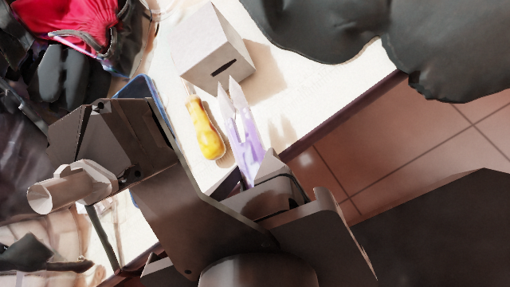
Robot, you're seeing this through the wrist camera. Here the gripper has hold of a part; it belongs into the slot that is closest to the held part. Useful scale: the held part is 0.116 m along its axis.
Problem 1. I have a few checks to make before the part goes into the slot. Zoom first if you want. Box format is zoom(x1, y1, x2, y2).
zoom(150, 0, 360, 210)
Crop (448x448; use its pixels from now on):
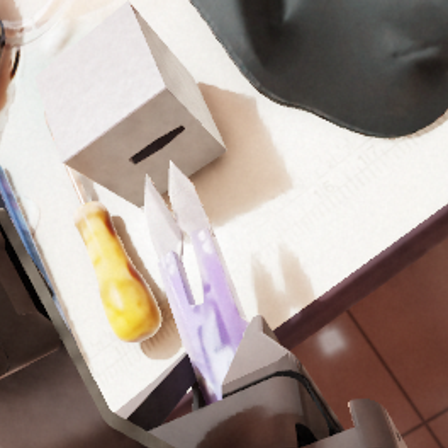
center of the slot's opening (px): (157, 145)
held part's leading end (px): (158, 167)
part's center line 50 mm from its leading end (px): (195, 272)
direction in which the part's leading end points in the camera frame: [-0.32, -0.90, 0.28]
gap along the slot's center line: 22.6 mm
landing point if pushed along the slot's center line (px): (142, 126)
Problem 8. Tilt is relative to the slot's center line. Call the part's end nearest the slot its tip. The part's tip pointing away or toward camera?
toward
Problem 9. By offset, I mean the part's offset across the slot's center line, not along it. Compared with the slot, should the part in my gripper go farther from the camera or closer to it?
It should go farther from the camera.
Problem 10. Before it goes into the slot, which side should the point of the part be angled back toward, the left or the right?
It should be angled back toward the left.
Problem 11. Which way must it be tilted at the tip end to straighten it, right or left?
left
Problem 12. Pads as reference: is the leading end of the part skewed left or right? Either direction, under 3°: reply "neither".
neither
